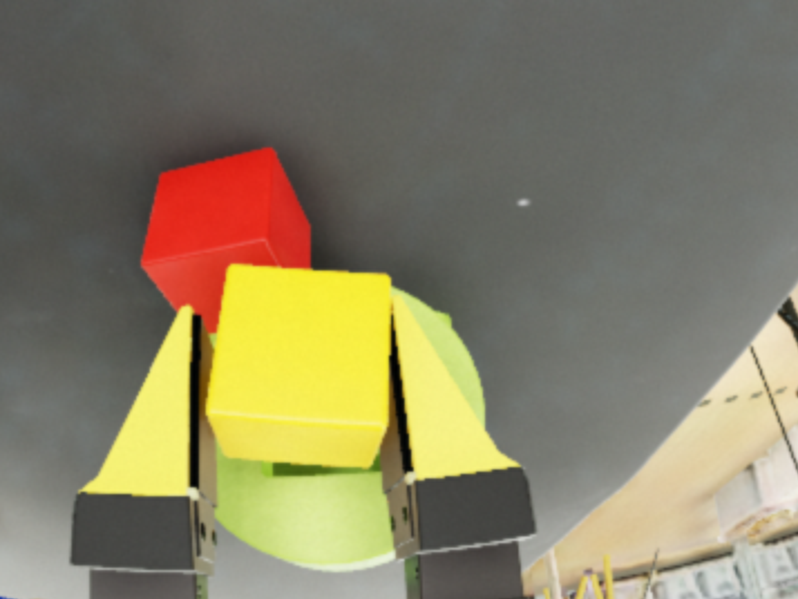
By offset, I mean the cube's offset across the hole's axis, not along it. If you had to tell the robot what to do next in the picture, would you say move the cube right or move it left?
I'd say move it right.

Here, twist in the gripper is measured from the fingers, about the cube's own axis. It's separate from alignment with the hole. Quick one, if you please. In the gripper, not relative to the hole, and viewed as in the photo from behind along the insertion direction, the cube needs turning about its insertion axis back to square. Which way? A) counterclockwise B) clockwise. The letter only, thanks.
A

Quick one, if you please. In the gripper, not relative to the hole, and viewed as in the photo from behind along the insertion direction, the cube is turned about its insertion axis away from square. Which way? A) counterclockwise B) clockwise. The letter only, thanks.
B

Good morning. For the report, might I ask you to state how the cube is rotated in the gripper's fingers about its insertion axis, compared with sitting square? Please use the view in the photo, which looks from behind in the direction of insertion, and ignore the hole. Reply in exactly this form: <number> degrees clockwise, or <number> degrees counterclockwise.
6 degrees clockwise

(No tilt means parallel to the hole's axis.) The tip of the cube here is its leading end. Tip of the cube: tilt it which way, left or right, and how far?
7° to the right

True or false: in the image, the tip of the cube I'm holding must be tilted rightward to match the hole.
True

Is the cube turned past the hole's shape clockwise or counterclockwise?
clockwise
